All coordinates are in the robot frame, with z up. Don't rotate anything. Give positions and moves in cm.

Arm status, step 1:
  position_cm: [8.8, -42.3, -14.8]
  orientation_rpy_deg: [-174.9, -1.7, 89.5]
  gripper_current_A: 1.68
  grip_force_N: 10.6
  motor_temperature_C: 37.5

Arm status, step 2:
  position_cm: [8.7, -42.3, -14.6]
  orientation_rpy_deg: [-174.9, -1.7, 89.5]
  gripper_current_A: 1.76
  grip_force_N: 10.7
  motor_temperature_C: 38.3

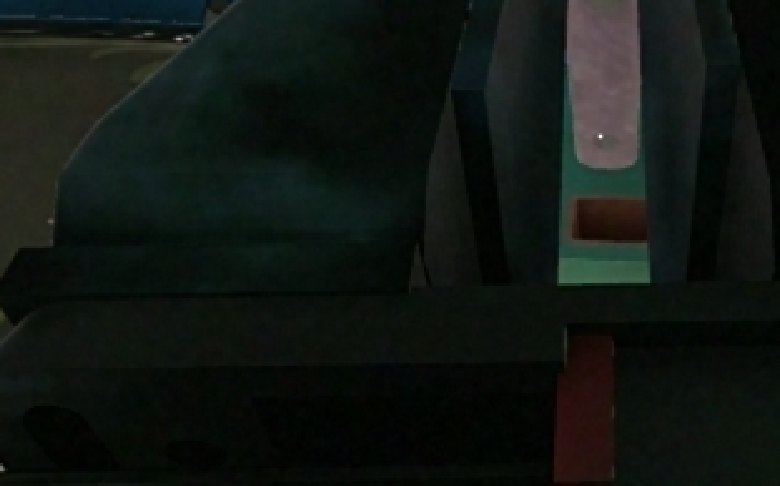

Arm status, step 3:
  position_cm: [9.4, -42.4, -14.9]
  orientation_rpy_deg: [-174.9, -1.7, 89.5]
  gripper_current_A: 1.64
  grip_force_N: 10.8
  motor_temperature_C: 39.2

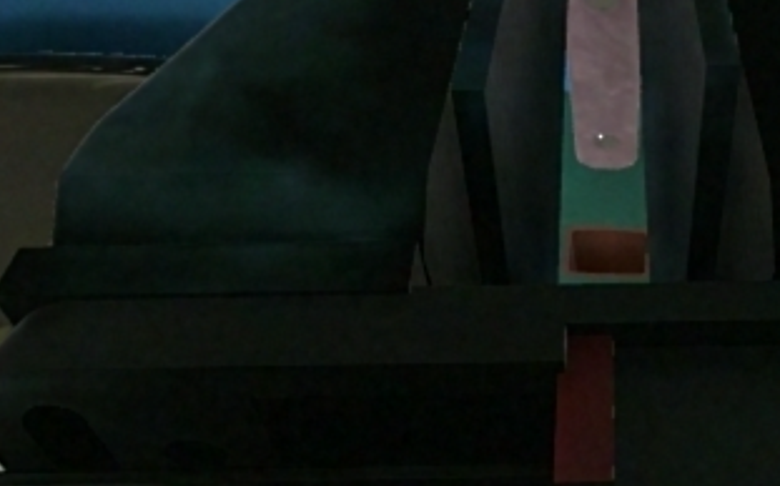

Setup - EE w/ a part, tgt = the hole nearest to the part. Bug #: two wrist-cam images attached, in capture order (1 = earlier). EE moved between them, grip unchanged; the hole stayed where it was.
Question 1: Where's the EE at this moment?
[9.4, -42.4, -14.9]
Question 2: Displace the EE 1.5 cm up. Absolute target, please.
[9.4, -42.4, -13.4]
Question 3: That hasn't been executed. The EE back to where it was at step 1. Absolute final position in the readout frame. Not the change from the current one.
[8.8, -42.3, -14.8]
